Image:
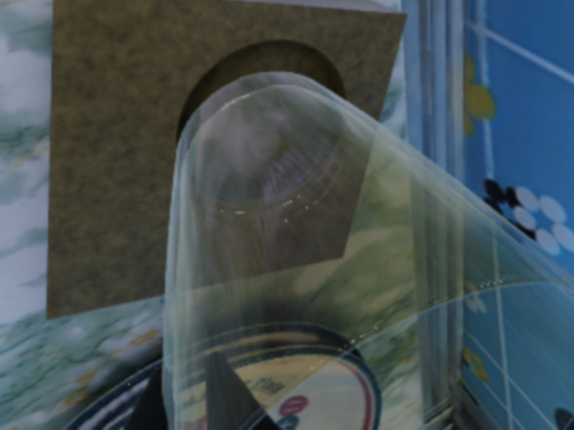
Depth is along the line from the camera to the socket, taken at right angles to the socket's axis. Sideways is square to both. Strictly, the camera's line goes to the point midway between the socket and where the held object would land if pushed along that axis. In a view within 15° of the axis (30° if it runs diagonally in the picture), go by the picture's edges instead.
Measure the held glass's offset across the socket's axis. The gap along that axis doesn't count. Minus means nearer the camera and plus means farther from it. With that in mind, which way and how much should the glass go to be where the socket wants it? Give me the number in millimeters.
-2.6 mm
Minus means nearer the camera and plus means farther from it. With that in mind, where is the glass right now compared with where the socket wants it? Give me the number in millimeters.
+2.6 mm
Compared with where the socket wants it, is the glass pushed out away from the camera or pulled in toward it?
Pushed out
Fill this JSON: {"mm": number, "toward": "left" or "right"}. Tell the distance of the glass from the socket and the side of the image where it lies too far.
{"mm": 5.8, "toward": "left"}
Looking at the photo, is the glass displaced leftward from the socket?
Yes
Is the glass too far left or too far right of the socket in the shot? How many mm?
Left, 5.8 mm
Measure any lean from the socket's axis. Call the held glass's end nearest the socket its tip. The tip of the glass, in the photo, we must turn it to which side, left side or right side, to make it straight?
left
